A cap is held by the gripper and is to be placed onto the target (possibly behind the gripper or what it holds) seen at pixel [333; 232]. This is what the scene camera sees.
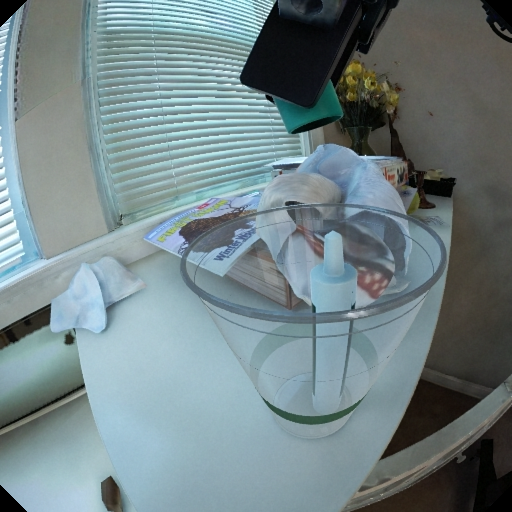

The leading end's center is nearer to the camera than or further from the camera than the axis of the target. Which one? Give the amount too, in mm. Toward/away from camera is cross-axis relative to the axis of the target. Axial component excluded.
nearer, 3.1 mm
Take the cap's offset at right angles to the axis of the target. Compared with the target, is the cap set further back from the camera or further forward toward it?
Further forward
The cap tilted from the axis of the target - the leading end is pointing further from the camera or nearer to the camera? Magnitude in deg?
nearer, 4.8°
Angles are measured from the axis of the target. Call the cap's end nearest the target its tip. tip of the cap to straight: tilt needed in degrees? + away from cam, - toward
+4.8°
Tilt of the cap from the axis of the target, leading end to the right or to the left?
right
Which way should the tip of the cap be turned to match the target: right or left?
Left
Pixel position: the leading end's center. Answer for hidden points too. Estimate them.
(316, 125)
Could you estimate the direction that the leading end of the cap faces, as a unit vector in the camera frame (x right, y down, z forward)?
[0.32, 0.91, 0.25]
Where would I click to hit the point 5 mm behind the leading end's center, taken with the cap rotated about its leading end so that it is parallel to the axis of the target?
(314, 110)
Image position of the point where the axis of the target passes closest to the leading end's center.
(324, 126)
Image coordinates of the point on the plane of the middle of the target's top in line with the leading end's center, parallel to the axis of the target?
(325, 235)
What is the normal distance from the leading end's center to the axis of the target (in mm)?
4.1 mm
